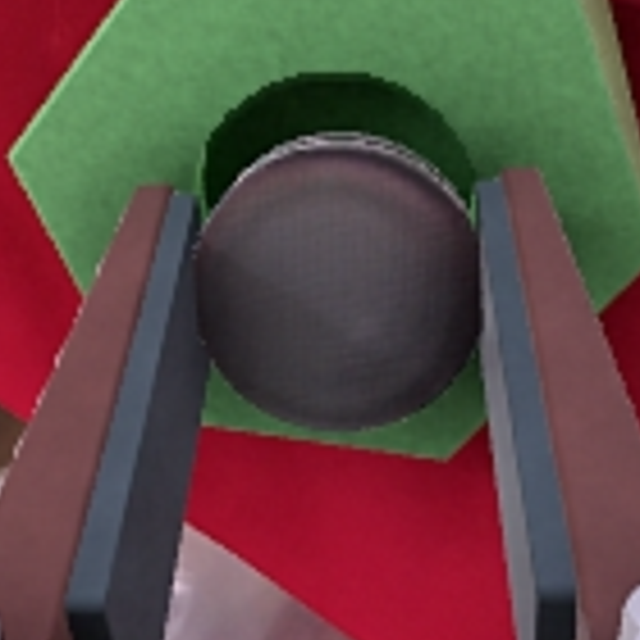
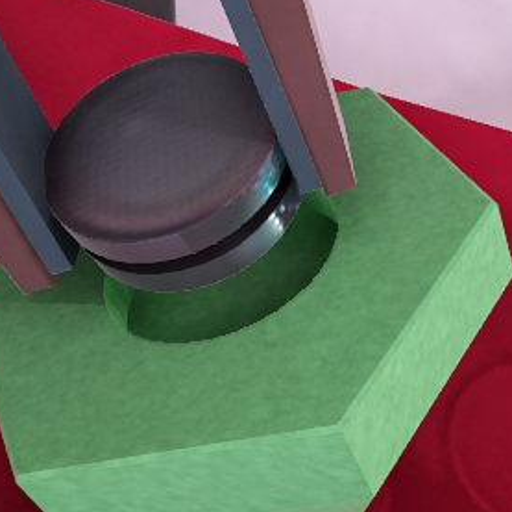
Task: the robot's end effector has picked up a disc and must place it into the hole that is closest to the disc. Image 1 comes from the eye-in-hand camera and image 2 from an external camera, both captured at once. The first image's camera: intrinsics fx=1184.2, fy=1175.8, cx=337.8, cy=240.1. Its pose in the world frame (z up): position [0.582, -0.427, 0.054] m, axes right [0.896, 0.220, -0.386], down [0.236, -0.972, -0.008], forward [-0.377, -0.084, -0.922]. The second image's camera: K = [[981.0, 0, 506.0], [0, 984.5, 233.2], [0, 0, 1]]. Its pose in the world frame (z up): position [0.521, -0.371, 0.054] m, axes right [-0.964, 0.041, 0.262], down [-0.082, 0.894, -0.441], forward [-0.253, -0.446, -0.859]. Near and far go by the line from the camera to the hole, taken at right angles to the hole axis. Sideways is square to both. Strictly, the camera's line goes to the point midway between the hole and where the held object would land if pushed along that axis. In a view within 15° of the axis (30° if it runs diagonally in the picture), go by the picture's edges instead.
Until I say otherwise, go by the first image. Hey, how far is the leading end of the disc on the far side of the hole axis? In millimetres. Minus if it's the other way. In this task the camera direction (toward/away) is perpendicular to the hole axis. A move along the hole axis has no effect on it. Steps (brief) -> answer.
The first image: leading end at (342, 267), hole at (334, 207)
The second image: leading end at (196, 195), hole at (221, 248)
Let g be the gap along the axis, d the offset away from the first image's camera, and s the offset to the right in the first image
s ≈ 1.7 mm
In the first image it looks 7.2 mm out along the axis: 0.4 g + 0.92 d - 0.01 s = 7.2
In the second image it looks 8.5 mm out along the axis: 0.79 g + 0.56 d + 0.25 s = 8.5
Solving: g = 6.7 mm, d = 4.9 mm
Final answer: 4.9
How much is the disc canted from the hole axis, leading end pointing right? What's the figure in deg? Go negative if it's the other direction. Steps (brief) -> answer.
Leading end at (342, 267)
10 mm back along its center line: (339, 287)
If it were straight, that would be at (339, 306)
The difference has a component of 1.9 px left
At about 8.85 px/mm, that's 1.9 / 8.85 = 0.2 mm
Its tail end leans asin(0.2 / 10) = 1° that way, so its leading end points right
Final answer: 1
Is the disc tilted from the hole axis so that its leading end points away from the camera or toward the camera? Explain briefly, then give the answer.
Leading end at (342, 267)
10 mm back along its center line: (339, 287)
If it were straight, that would be at (339, 306)
The difference has a component of 17.4 px toward the camera
At about 7.79 px/mm, that's 17.4 / 7.79 = 2.2 mm
Its tail end leans asin(2.2 / 10) = 13° that way, so its leading end points away from the camera
Final answer: Away
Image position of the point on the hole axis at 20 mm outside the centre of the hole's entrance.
(326, 279)
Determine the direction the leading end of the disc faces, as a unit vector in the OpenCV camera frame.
[0.04, -0.21, 0.98]
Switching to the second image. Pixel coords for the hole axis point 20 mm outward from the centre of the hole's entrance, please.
(164, 142)
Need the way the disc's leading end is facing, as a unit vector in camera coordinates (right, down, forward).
[0.13, 0.55, 0.83]
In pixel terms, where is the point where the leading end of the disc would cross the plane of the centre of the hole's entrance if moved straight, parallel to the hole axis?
(214, 228)
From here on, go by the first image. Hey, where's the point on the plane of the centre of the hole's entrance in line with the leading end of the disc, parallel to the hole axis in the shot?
(344, 243)
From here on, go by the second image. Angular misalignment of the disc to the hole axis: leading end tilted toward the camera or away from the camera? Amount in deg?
12° away
